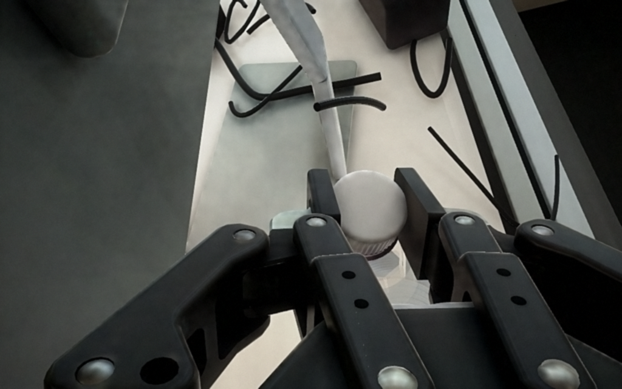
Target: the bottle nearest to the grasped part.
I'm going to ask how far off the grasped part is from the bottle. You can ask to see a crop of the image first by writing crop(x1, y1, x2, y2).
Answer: crop(270, 170, 440, 340)
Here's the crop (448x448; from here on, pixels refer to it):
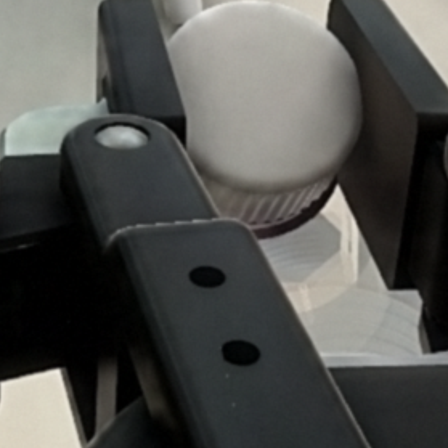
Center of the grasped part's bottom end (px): (237, 143)
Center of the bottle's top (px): (278, 224)
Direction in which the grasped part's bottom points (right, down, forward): [-0.08, 0.44, 0.90]
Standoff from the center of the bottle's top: 18 mm
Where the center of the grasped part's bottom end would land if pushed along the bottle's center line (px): (255, 203)
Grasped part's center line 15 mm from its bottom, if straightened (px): (220, 85)
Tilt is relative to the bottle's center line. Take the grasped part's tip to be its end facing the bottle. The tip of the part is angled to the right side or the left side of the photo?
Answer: It is angled to the left side.
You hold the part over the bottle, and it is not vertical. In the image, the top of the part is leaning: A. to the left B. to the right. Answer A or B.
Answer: B
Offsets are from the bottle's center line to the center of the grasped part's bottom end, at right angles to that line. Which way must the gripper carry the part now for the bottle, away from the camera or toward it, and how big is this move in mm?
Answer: Toward the camera, 4 mm.
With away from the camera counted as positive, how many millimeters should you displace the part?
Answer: -4 mm
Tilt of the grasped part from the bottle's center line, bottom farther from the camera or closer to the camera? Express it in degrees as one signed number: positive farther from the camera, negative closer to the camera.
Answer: 9
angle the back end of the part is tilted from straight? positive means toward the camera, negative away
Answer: +9°
